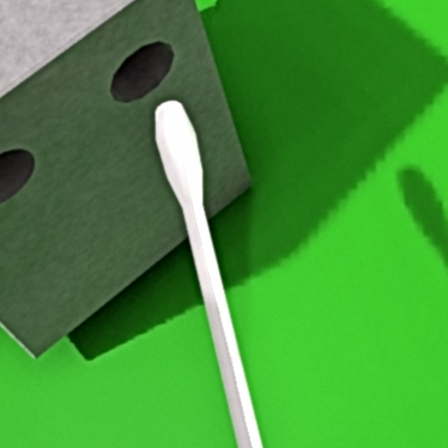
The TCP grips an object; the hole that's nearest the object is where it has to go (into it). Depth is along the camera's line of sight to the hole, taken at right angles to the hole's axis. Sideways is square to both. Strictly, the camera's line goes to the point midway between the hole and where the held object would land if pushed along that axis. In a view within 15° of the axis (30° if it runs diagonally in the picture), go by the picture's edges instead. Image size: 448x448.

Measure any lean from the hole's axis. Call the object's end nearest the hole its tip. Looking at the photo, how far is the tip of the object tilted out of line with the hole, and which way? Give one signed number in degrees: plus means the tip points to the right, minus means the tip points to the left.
24°
